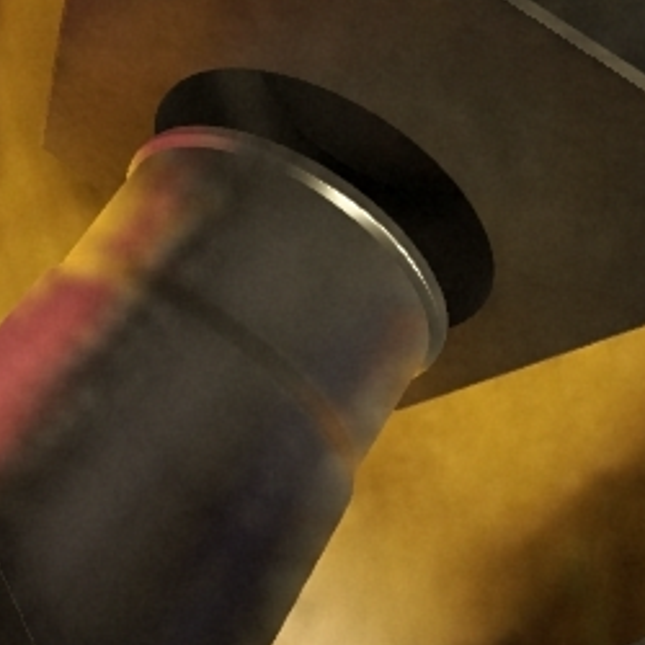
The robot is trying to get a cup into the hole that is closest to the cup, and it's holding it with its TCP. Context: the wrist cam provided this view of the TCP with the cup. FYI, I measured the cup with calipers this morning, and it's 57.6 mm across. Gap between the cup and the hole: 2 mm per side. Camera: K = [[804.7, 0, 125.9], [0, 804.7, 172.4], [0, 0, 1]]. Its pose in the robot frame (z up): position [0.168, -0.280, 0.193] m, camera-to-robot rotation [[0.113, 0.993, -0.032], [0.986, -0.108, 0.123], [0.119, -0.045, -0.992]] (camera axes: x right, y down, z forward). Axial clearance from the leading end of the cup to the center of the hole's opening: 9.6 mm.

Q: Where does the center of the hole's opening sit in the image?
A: (305, 211)
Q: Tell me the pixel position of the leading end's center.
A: (273, 259)
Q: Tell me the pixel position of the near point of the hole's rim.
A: (372, 112)
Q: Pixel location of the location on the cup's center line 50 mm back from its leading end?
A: (93, 521)
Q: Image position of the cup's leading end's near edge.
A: (332, 172)
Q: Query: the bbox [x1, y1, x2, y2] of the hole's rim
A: [154, 67, 494, 332]
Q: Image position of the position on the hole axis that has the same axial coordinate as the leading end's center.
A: (277, 253)
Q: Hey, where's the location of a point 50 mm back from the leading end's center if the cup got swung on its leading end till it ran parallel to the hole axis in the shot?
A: (95, 524)
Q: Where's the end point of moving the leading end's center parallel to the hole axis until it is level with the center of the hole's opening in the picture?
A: (301, 218)
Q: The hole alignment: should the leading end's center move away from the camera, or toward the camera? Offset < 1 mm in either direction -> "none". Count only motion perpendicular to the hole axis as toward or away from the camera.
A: Toward
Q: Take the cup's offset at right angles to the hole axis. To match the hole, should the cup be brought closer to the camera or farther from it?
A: Closer
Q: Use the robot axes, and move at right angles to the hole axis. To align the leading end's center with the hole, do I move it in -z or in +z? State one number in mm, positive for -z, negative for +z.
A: -2
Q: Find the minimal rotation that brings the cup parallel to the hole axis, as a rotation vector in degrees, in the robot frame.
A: [1, 1, 1]
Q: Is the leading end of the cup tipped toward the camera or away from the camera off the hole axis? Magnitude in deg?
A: Away, 2 degrees
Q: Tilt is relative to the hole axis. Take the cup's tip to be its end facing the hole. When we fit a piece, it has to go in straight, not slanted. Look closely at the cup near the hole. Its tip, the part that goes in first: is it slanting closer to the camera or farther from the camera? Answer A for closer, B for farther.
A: B
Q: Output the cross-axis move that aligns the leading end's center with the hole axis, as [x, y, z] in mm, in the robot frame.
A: [-1.2, 0.1, 2.2]
